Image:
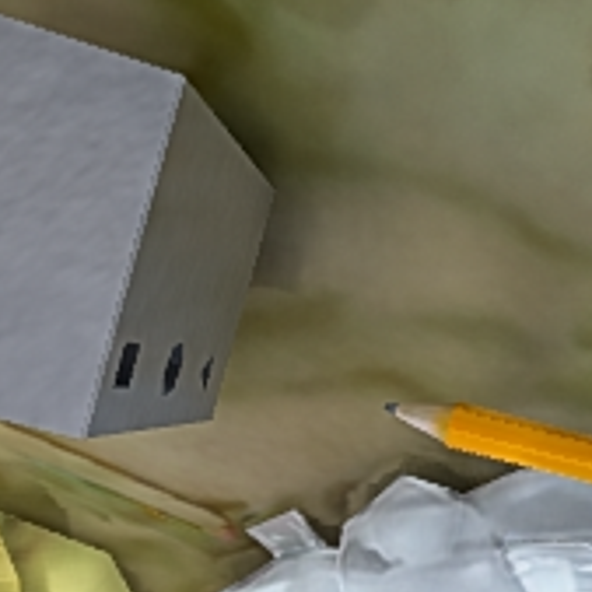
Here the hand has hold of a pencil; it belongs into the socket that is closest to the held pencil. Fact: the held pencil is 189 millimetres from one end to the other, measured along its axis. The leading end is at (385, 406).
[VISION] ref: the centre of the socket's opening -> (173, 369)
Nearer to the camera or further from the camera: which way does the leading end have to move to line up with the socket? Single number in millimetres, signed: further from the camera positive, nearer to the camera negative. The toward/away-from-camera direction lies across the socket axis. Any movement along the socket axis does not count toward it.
0.4
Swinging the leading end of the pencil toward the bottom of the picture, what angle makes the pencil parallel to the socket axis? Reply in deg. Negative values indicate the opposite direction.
0
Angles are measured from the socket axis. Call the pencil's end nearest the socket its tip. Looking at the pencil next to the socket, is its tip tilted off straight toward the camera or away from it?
Its tip is tilted off away from the camera.
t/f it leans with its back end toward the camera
true
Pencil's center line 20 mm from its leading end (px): (502, 436)
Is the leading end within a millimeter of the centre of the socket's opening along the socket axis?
No
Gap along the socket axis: 32.8 mm
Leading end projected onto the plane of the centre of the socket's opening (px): (177, 351)
